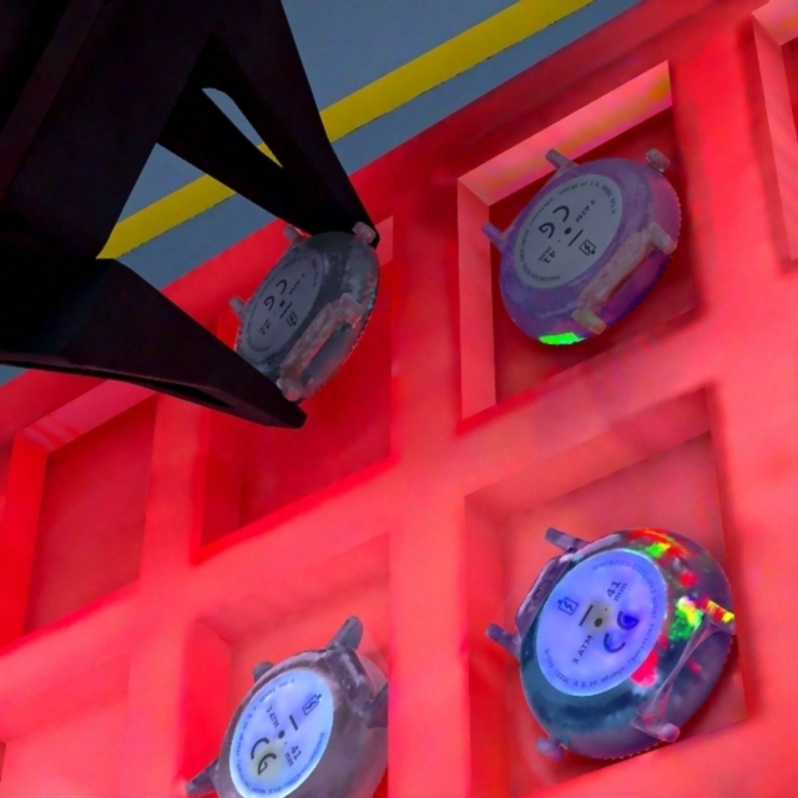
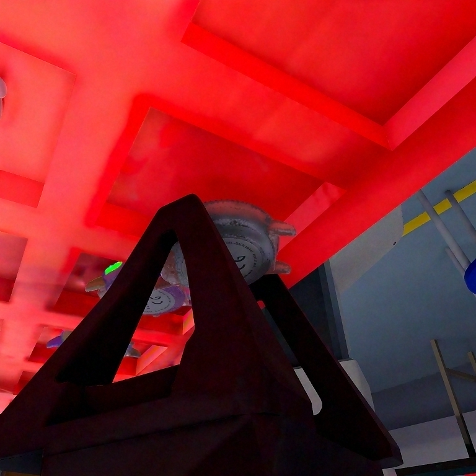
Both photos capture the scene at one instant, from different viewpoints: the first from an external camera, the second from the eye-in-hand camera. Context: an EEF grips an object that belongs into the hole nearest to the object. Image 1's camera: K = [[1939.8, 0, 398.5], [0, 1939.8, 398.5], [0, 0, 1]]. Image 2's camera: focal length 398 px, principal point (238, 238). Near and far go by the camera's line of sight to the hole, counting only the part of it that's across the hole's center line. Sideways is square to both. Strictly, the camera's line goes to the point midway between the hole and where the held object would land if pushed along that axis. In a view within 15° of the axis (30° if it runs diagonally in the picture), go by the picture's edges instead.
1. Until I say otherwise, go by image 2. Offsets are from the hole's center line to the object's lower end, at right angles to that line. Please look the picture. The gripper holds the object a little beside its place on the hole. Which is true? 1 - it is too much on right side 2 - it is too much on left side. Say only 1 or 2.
1
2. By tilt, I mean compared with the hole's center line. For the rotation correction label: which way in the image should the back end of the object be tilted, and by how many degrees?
Left, 6°
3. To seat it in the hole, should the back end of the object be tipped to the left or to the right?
left
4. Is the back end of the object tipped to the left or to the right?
right
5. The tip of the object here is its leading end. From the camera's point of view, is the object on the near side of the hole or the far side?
The far side.
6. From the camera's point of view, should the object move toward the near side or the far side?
Toward the near side.
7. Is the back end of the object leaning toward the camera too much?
Yes
